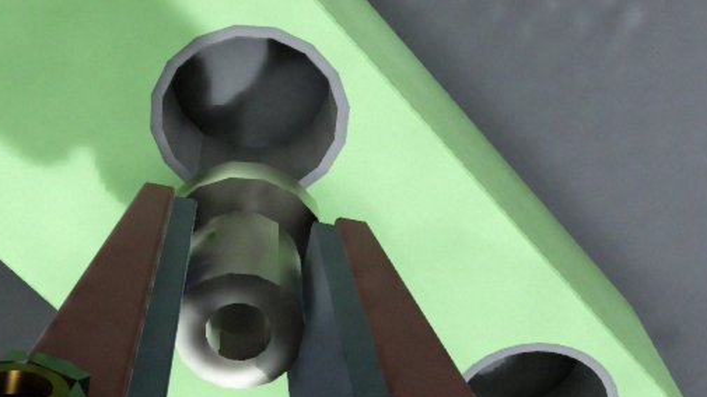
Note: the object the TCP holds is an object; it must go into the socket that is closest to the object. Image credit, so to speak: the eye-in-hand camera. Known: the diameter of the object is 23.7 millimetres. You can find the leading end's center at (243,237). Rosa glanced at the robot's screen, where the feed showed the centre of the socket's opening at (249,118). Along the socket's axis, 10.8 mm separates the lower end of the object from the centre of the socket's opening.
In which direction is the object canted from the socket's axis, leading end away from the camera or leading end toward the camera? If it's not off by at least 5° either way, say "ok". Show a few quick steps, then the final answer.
Leading end at (243,237)
20 mm back along its center line: (238,303)
If it were straight, that would be at (239,320)
The difference has a component of 16.2 px toward the camera
At about 6.45 px/mm, that's 16.2 / 6.45 = 2.5 mm
Its back end leans asin(2.5 / 20) = 7° that way, so its leading end points away from the camera
Final answer: away
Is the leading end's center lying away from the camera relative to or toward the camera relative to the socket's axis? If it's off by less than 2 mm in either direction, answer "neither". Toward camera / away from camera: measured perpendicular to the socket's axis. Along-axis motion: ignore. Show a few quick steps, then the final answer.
Leading end at (243,237), socket at (249,118)
Gap along the axis ≈ 10.8 mm
Pushed straight in, it lands at (244,201)
Its miss has a component of 82.6 px away from the camera
Scale that way ≈ 5.79 px/mm
Offset = 82.6 / 5.79 = 14.3 mm
Final answer: away
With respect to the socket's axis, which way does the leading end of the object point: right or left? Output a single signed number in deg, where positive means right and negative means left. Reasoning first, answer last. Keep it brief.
Leading end at (243,237)
20 mm back along its center line: (238,303)
If it were straight, that would be at (239,320)
The difference has a component of 1.5 px left
At about 7.85 px/mm, that's 1.5 / 7.85 = 0.2 mm
Its back end leans asin(0.2 / 20) = 1° that way, so its leading end points right
Final answer: +1
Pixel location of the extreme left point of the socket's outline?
(160,115)
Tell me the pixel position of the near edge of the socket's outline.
(252,35)
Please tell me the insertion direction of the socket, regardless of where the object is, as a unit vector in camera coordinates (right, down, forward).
[0.04, -0.43, 0.90]
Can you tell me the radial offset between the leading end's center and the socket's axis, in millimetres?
14.3 mm
